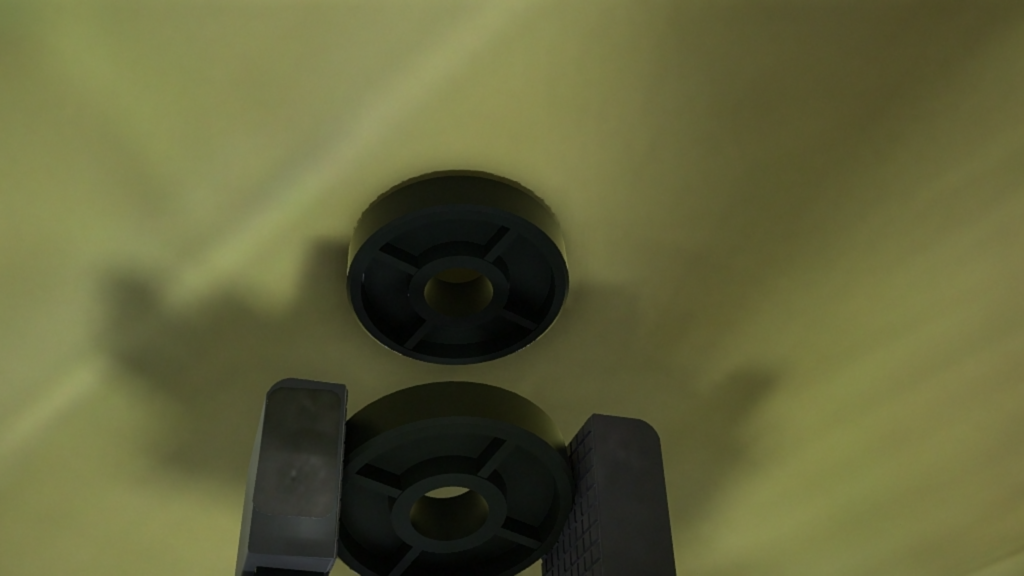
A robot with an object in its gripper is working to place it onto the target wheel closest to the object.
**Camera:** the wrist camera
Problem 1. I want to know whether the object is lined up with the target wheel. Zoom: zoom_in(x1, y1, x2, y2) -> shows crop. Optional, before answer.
zoom_in(170, 26, 720, 576)
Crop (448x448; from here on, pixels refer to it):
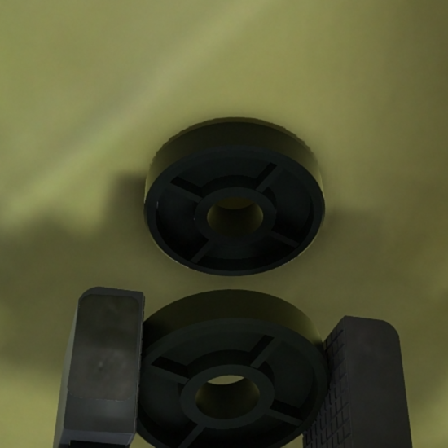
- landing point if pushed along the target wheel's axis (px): [221, 244]
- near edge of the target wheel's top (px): [233, 146]
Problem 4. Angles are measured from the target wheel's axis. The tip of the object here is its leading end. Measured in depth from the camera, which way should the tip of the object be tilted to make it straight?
Toward the camera
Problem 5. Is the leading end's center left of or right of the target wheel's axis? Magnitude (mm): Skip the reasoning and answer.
left, 2 mm
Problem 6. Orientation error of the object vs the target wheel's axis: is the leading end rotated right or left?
left
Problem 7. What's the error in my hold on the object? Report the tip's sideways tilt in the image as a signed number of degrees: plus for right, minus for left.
-3°
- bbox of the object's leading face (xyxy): [121, 286, 322, 429]
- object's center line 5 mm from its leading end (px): [226, 391]
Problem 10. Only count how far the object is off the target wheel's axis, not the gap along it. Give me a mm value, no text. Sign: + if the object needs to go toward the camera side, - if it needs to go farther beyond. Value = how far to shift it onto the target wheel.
6
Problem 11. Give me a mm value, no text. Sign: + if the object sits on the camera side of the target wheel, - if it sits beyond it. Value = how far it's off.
-6
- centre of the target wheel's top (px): [235, 217]
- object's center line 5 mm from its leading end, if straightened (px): [224, 394]
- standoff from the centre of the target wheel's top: 22 mm
